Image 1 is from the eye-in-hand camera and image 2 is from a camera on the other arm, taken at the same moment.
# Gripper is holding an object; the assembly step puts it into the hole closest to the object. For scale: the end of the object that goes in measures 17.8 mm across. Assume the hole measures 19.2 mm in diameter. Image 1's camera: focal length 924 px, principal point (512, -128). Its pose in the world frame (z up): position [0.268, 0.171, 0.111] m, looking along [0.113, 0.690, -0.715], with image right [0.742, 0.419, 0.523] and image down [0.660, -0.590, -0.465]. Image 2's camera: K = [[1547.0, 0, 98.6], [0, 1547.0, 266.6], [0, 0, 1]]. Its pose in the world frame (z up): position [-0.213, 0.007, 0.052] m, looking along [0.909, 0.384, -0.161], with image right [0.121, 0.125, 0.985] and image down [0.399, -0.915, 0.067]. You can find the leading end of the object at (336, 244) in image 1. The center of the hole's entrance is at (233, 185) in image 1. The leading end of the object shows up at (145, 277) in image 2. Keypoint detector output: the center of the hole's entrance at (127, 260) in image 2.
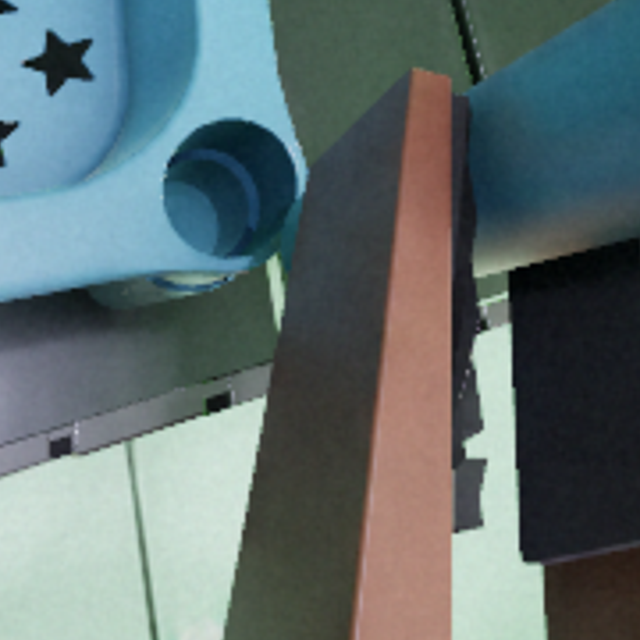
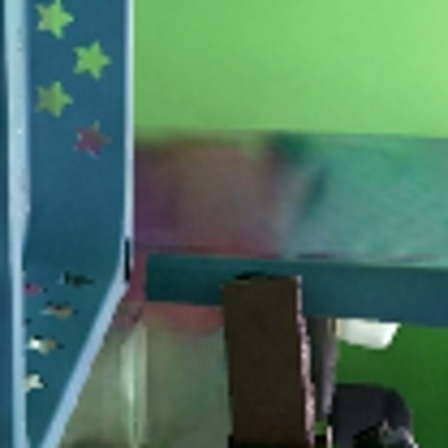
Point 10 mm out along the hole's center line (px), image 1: (255, 169)
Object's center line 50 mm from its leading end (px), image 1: (527, 162)
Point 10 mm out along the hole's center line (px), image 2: (155, 262)
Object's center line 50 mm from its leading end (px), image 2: (284, 287)
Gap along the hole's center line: 0.5 cm
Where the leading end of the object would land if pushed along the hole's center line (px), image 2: (132, 276)
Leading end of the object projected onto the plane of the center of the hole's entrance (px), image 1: (323, 249)

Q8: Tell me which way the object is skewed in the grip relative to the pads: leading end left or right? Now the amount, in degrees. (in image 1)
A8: Left, 1°

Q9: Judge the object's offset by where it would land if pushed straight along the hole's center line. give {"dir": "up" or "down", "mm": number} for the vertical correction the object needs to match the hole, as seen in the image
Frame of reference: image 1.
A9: {"dir": "up", "mm": 14}

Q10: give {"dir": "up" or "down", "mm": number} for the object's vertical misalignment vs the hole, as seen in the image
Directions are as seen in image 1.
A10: {"dir": "down", "mm": 14}

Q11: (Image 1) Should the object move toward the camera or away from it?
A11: toward

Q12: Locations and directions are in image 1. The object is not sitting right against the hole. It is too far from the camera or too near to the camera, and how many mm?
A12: Too far from the camera, by 8 mm.

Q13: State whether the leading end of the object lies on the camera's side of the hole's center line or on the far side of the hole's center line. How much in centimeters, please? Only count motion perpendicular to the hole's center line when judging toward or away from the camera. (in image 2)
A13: Far side, 1.6 cm
